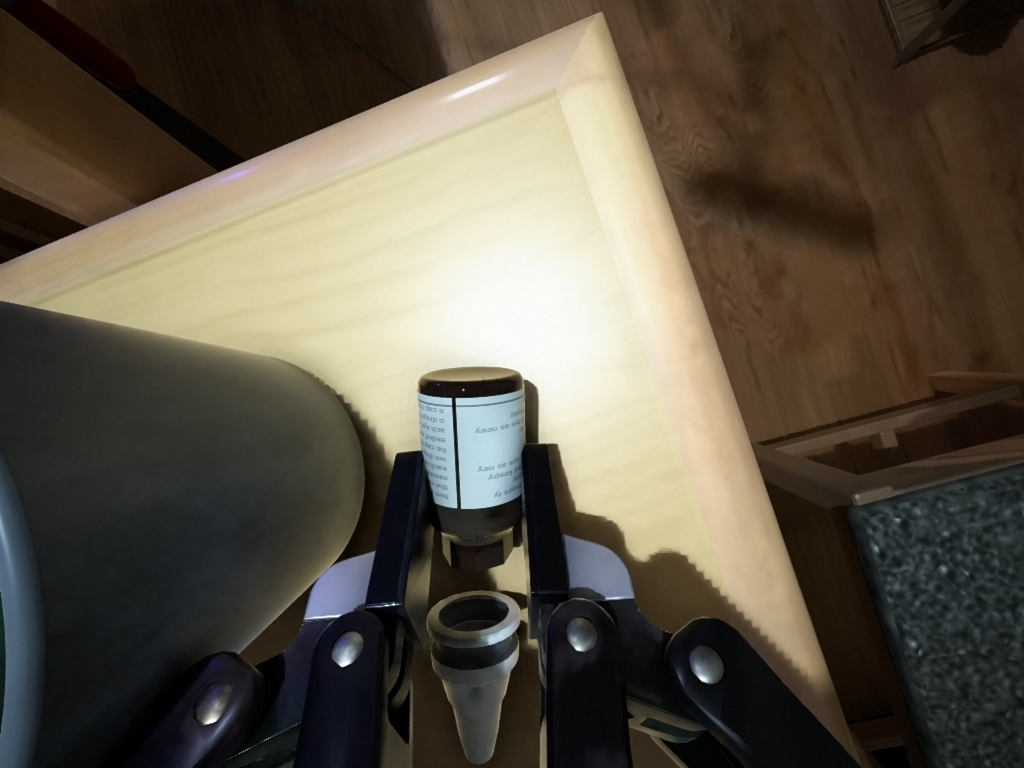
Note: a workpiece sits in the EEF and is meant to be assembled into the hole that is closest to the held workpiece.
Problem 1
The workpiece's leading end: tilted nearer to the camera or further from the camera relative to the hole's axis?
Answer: further
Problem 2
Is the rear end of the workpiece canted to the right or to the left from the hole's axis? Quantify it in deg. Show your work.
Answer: Leading end at (478, 551)
30 mm back along its center line: (473, 441)
If it were straight, that would be at (473, 436)
The difference has a component of 0.4 px to the left
At about 3.92 px/mm, that's 0.4 / 3.92 = 0.1 mm
Its rear end leans asin(0.1 / 30) = 0° that way
Answer: 0°
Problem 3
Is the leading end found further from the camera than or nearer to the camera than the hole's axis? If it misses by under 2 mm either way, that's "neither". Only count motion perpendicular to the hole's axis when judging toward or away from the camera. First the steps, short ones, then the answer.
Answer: Leading end at (478, 551), hole at (473, 611)
Gap along the axis ≈ 17.0 mm
Pushed straight in, it lands at (480, 616)
Its miss has a component of 5.3 px nearer to the camera
Scale that way ≈ 1.96 px/mm
Offset = 5.3 / 1.96 = 2.7 mm
Answer: nearer
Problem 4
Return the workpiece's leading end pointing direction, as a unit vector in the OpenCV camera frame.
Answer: [0.03, 0.98, 0.18]
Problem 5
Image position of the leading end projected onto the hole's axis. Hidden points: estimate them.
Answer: (471, 547)
